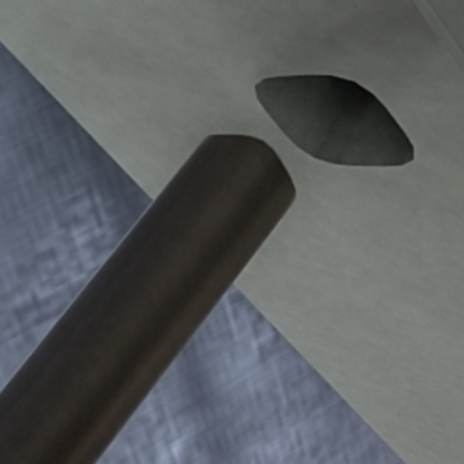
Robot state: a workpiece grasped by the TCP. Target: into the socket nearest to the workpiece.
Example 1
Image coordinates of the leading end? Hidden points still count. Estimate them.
(254, 161)
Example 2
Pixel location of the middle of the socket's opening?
(332, 122)
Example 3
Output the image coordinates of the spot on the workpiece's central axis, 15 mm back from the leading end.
(126, 325)
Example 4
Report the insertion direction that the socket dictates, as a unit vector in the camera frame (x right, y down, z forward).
[0.52, -0.81, 0.28]
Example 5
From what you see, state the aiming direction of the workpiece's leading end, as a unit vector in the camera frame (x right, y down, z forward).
[0.63, -0.71, 0.32]
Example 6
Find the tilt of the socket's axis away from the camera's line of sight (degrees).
60°
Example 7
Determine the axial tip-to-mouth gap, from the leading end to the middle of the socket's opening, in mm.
5.4 mm
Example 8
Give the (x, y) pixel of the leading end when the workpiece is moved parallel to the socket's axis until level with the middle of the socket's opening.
(289, 98)
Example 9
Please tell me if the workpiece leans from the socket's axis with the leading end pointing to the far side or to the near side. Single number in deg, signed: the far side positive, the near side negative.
5
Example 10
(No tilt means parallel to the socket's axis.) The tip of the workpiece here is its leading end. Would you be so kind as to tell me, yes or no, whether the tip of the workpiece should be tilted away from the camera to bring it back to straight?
No
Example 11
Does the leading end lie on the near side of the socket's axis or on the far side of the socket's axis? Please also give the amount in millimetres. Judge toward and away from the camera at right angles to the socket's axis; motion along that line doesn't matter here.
near side, 0.3 mm
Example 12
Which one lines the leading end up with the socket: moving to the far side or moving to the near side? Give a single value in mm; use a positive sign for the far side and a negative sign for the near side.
0.3
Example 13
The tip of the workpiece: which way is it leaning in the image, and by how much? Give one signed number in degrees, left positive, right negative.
-8°
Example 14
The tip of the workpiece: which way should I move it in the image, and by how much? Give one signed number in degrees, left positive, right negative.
8°
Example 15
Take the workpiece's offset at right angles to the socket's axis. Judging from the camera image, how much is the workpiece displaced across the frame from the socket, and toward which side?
3.3 mm toward the left
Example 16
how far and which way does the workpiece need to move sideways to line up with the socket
3.3 mm right
